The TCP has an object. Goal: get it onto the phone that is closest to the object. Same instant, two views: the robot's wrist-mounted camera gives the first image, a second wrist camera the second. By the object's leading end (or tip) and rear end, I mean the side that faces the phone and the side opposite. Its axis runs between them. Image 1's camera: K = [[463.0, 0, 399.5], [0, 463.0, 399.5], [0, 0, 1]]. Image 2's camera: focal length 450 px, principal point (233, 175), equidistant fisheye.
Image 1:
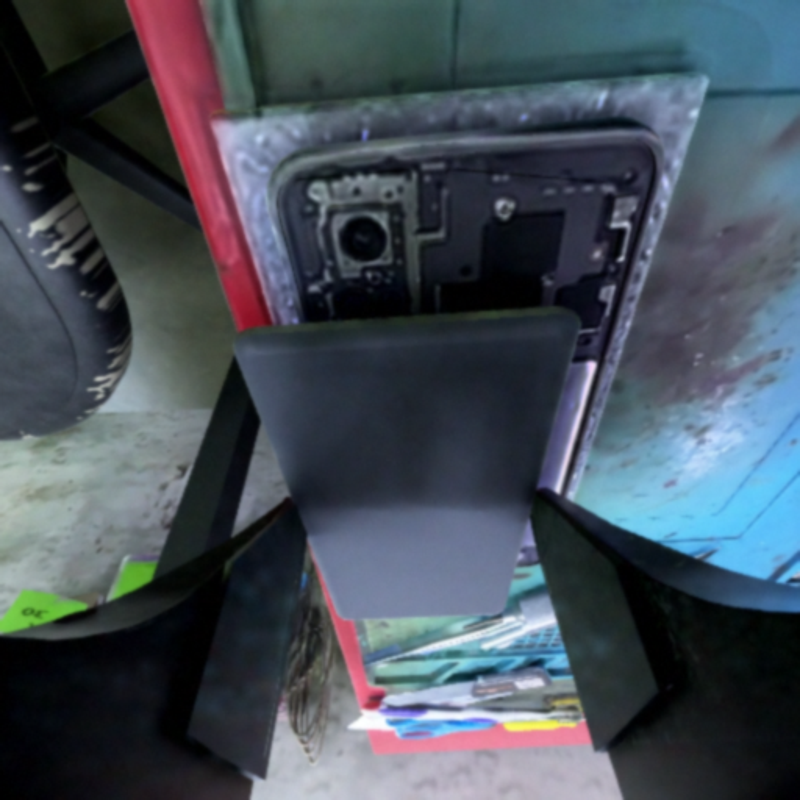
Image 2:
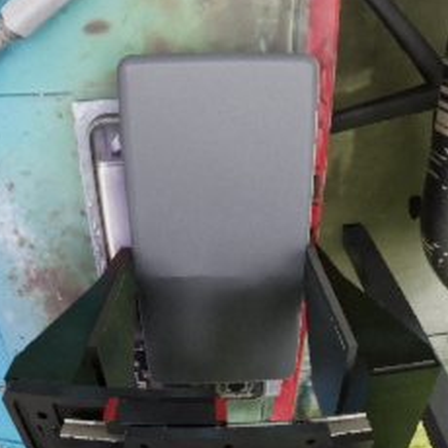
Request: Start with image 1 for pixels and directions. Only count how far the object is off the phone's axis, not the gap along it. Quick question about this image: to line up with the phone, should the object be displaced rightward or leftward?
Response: It should be displaced rightward.
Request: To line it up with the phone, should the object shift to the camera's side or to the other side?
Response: the camera's side
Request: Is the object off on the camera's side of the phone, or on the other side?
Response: the other side
